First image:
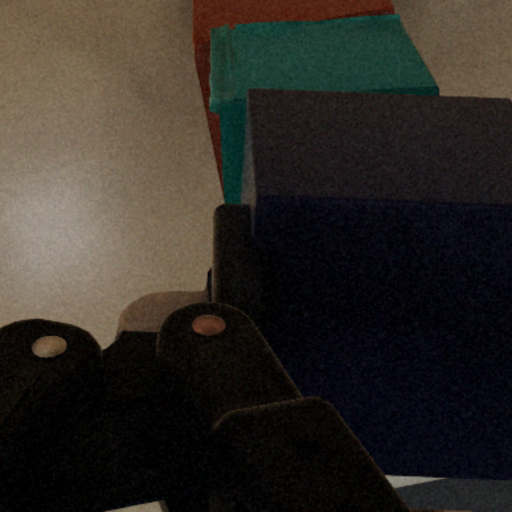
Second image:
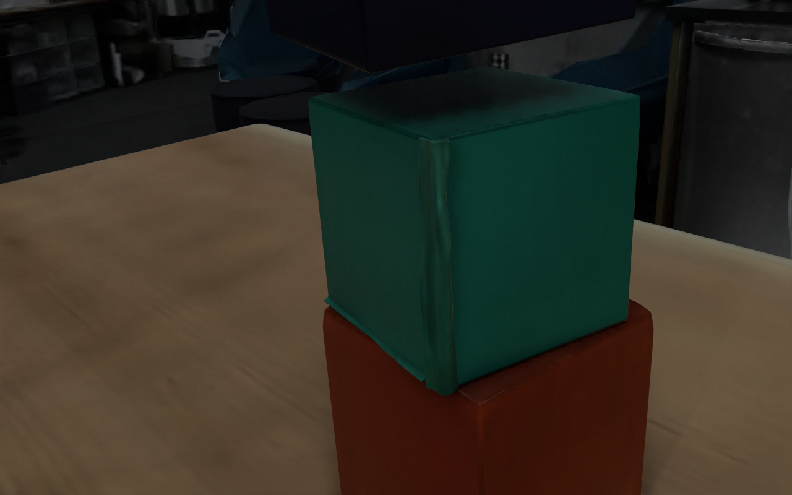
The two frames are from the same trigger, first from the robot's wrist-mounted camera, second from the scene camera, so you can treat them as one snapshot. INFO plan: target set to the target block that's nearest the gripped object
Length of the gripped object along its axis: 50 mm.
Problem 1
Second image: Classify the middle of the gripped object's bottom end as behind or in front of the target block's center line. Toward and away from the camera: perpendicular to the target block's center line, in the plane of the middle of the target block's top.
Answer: behind
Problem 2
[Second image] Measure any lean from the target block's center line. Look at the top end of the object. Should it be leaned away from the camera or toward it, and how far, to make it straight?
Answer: Away from the camera, 3 degrees
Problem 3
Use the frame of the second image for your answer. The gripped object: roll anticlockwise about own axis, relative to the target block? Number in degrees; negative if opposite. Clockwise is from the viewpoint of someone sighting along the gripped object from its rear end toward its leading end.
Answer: -6
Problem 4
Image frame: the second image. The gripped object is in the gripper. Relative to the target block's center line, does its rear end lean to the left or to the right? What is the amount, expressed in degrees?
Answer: left, 2 degrees
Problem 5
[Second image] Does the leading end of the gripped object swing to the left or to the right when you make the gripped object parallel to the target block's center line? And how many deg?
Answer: left, 2 degrees
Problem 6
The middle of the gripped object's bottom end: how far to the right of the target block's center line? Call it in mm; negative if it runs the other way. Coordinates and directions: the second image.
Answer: -5.1
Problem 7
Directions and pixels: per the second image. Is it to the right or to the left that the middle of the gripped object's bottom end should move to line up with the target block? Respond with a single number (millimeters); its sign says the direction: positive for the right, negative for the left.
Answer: 5.1
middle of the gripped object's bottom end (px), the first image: [365, 210]
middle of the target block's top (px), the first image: [325, 191]
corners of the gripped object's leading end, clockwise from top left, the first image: [247, 86], [510, 97], [471, 322], [234, 312]
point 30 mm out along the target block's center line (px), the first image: [344, 267]
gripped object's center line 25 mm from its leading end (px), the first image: [383, 271]
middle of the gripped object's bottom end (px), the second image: [437, 27]
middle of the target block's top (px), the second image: [467, 96]
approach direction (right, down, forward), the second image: [0.06, 0.92, 0.39]
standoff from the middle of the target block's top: 12.0 mm
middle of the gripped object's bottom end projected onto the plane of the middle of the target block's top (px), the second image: [440, 92]
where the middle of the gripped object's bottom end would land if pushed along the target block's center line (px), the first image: [356, 182]
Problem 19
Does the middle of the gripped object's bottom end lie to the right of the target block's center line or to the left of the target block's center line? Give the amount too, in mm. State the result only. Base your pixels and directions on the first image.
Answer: right, 6.8 mm
